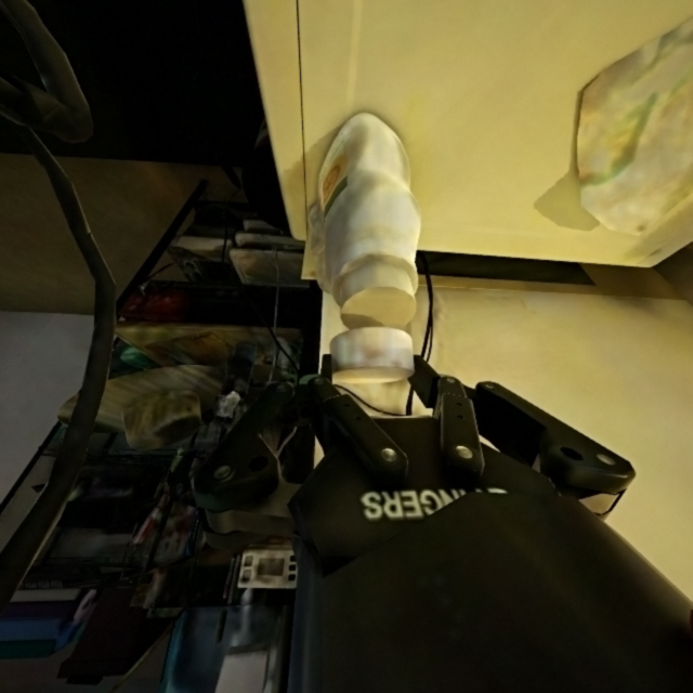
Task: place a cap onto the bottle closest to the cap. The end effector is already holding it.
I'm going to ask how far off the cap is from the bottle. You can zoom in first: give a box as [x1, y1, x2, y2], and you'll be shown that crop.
[310, 270, 470, 430]
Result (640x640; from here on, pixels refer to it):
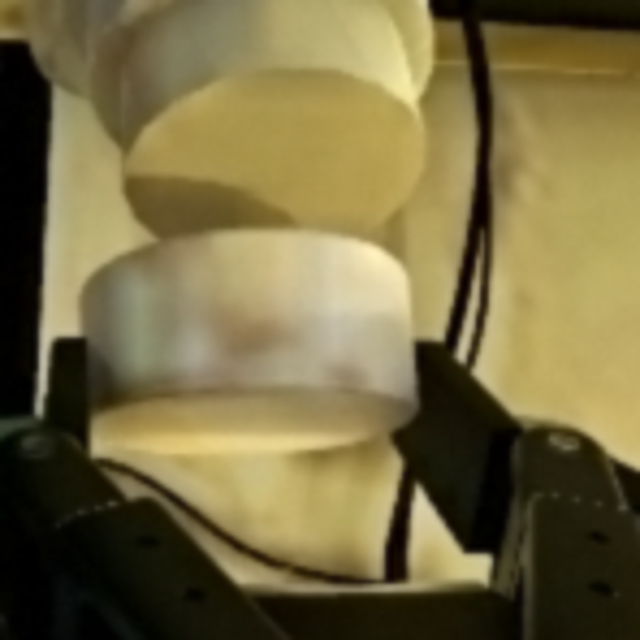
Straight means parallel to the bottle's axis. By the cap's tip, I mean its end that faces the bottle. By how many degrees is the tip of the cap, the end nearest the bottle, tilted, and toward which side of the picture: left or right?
3.0° to the right
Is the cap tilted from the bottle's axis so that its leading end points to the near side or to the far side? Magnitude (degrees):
near side, 11.5 degrees
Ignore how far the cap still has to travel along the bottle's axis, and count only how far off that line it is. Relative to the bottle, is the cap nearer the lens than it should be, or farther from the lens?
Farther
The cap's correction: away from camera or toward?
Toward the camera.
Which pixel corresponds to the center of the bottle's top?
x=272, y=180
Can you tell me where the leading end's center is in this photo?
x=240, y=291
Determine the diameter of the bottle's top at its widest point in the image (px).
304 px
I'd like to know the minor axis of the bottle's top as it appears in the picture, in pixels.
190 px
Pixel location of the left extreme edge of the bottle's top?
x=124, y=200
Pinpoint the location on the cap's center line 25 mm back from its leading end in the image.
x=247, y=419
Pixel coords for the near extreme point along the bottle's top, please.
x=263, y=68
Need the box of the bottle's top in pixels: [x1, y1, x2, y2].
[123, 69, 425, 263]
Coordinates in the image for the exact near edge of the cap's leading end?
x=225, y=225
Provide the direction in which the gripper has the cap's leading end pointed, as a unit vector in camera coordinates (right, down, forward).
[-0.02, -0.94, 0.33]
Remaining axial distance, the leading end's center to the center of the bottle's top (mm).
13.7 mm
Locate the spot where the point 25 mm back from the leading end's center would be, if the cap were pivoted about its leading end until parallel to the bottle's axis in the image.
x=252, y=410
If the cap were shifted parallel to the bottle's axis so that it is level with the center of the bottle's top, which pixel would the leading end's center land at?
x=234, y=233
